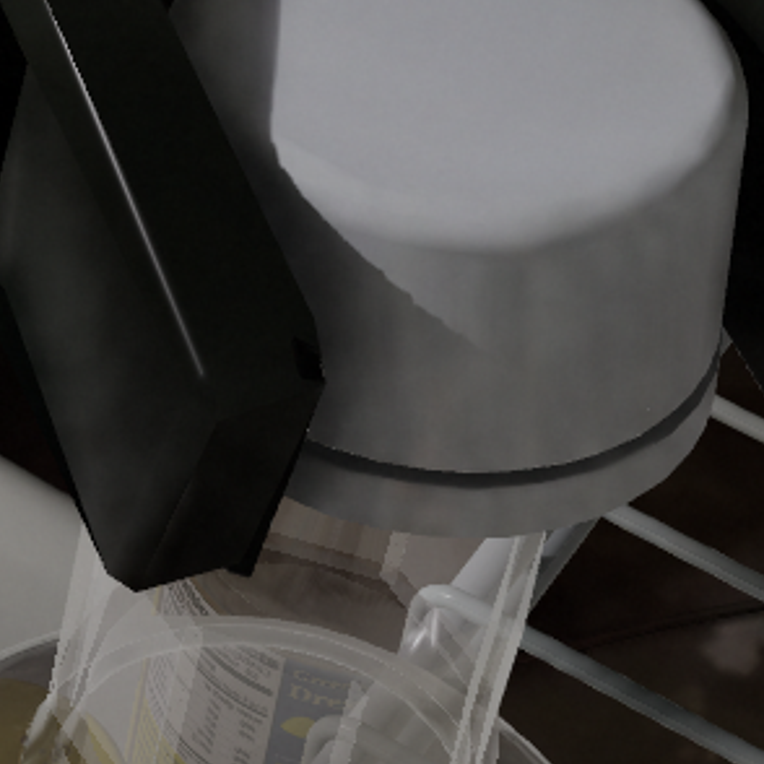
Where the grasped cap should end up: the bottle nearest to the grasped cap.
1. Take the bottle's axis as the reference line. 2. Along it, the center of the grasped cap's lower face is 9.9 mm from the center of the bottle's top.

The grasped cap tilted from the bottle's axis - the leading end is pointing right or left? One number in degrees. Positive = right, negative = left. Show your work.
Leading end at (426, 344)
20 mm back along its center line: (465, 45)
If it were straight, that would be at (496, 73)
The difference has a component of 36.5 px left
At about 19.56 px/mm, that's 36.5 / 19.56 = 1.9 mm
Its top leans asin(1.9 / 20) = 5° that way, so its leading end points right
Answer: 5
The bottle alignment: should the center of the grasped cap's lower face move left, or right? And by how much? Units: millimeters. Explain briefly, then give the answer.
Leading end at (426, 344), bottle at (323, 502)
Gap along the axis ≈ 9.9 mm
Pushed straight on, it lands at (395, 465)
Its miss has a component of 60.4 px right
Scale that way ≈ 17.93 px/mm
Offset = 60.4 / 17.93 = 3.4 mm
Answer: left, 3.4 mm
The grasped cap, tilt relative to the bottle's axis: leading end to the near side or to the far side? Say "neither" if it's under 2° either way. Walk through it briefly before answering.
Leading end at (426, 344)
20 mm back along its center line: (465, 45)
If it were straight, that would be at (496, 73)
The difference has a component of 22.1 px to the far side
At about 12.64 px/mm, that's 22.1 / 12.64 = 1.7 mm
Its top leans asin(1.7 / 20) = 5° that way, so its leading end points to the near side
Answer: near side
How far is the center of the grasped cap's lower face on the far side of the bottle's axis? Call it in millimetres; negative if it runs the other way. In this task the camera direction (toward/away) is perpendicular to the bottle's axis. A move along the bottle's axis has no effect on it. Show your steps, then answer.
Leading end at (426, 344), bottle at (323, 502)
Gap along the axis ≈ 9.9 mm
Pushed straight on, it lands at (395, 465)
Its miss has a component of 53.4 px to the far side
Scale that way ≈ 13.16 px/mm
Offset = 53.4 / 13.16 = 4.1 mm
Answer: 4.1
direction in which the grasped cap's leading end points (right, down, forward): [-0.10, 0.80, 0.59]
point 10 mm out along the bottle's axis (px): (353, 378)
